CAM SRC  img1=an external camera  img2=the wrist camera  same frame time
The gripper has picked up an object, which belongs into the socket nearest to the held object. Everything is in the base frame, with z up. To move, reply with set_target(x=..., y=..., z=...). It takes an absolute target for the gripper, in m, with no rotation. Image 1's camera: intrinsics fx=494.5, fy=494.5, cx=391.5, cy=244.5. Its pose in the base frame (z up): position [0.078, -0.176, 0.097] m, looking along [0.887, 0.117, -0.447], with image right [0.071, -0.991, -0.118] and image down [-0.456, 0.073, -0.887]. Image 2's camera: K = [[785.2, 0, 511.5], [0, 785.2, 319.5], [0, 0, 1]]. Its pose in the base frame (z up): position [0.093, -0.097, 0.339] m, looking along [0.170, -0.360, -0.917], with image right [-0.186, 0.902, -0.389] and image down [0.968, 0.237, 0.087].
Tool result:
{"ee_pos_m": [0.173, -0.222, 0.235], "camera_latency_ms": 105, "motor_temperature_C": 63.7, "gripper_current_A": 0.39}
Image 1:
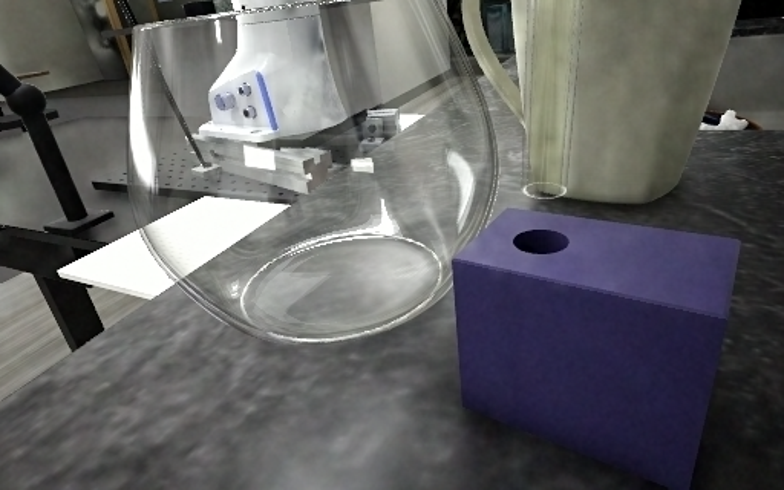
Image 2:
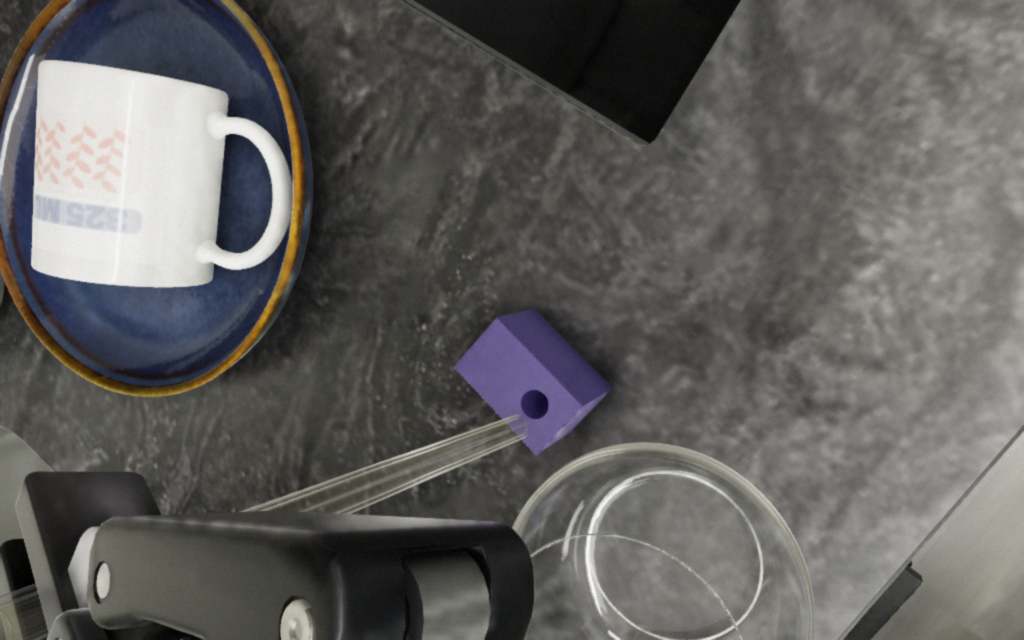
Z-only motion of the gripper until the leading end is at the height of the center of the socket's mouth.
set_target(x=0.173, y=-0.222, z=0.226)
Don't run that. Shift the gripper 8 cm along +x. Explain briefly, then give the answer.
Now at [0.173, -0.222, 0.235]
Move by [0.080, 0.000, 0.000]
x: 0.173 + 0.080 = 0.253
y: -0.222 + 0.000 = -0.222
z: 0.235 + 0.000 = 0.235
=> set_target(x=0.253, y=-0.222, z=0.235)
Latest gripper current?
0.39 A
